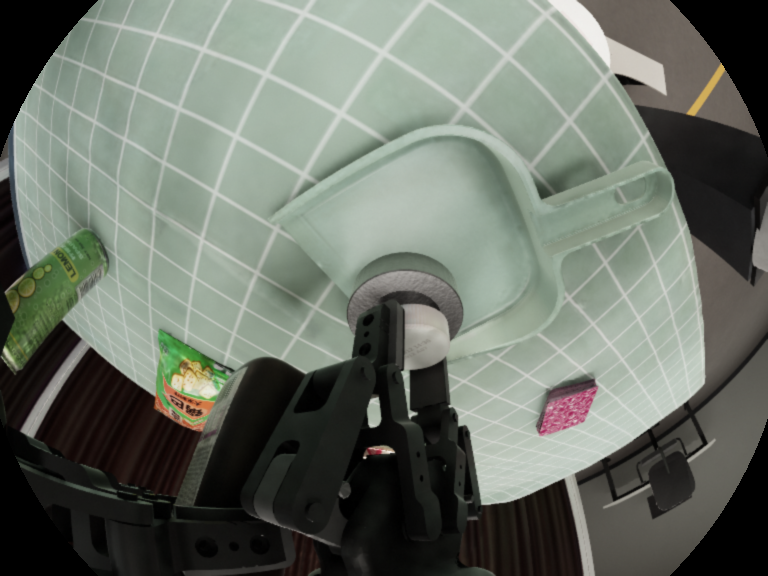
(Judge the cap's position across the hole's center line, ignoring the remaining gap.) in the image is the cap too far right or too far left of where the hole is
too far right

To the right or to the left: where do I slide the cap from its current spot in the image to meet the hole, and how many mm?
To the left, 3.5 mm

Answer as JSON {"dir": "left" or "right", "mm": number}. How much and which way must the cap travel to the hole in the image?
{"dir": "left", "mm": 3.5}

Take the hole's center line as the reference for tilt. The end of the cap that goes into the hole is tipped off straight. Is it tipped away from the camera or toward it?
toward

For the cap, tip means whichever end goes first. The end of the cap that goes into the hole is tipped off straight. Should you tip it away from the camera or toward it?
away

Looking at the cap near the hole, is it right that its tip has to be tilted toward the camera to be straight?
No
